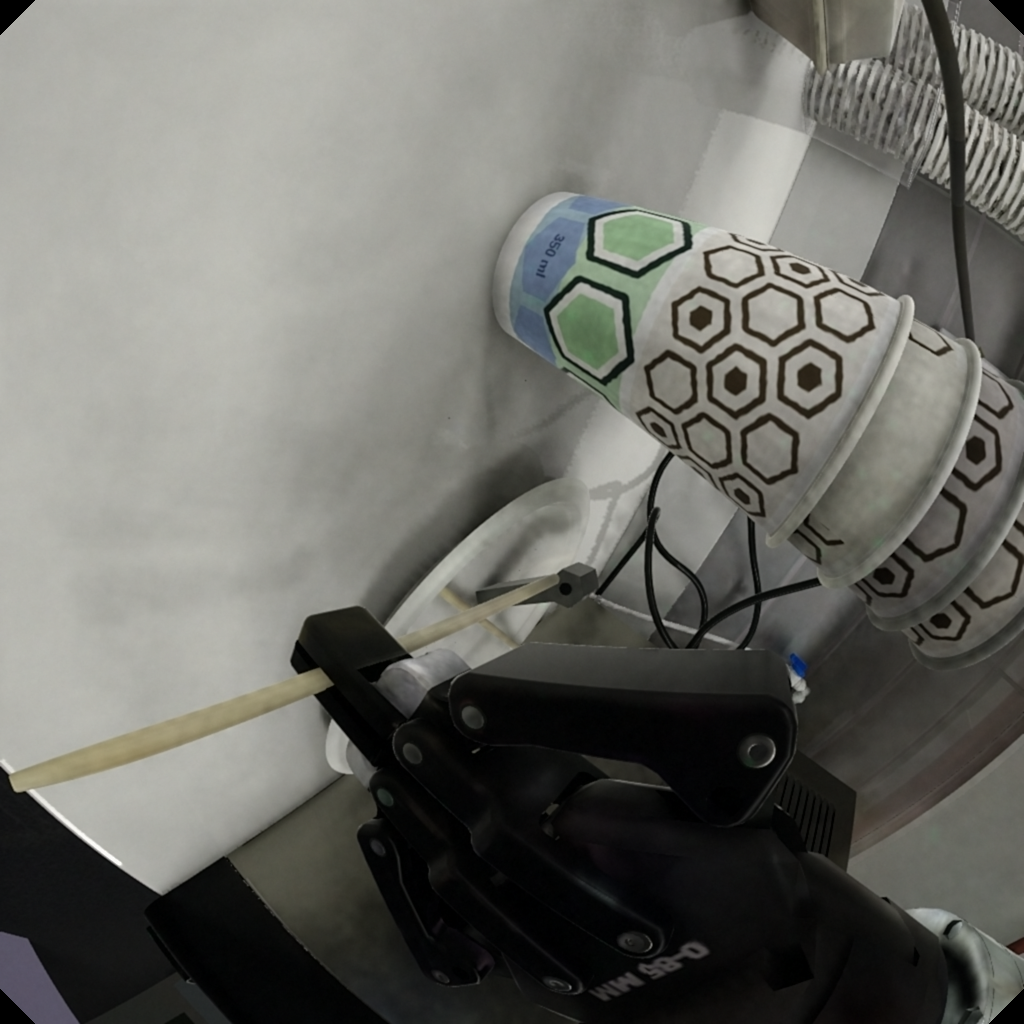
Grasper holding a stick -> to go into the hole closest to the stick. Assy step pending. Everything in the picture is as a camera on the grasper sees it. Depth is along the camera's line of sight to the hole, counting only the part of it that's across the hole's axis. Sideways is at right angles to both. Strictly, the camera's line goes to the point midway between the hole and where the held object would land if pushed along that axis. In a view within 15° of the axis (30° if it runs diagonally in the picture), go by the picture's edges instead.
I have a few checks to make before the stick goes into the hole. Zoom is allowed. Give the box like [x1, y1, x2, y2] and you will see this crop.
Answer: [510, 510, 610, 610]
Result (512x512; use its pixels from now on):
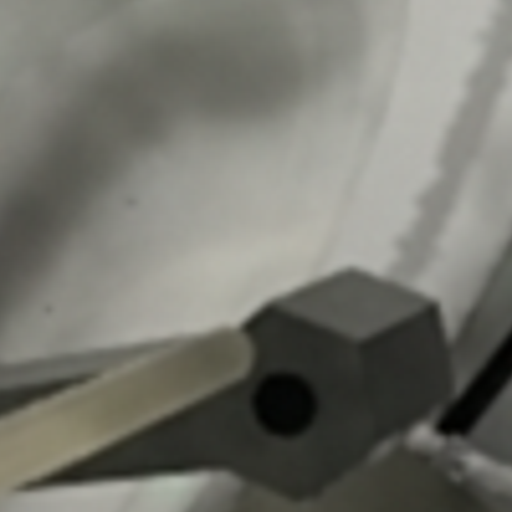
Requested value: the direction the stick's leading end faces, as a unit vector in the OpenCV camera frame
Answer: [0.46, -0.05, 0.89]
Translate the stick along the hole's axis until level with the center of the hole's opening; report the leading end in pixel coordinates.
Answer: (327, 308)
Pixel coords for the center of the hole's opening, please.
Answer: (284, 404)
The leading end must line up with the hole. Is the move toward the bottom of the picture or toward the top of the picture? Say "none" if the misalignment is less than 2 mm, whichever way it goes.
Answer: down
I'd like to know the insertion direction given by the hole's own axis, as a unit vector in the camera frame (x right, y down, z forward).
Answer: [0.46, -0.04, 0.89]
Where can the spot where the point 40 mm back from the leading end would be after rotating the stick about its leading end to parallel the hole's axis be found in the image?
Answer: (43, 433)
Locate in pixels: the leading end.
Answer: (228, 352)
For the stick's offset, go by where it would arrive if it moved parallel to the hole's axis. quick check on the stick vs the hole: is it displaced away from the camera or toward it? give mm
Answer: toward the camera, 9 mm
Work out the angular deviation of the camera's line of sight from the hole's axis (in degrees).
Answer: 24 degrees
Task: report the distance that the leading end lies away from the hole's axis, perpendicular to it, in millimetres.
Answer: 12 mm
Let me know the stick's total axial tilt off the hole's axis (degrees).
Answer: 1 degree
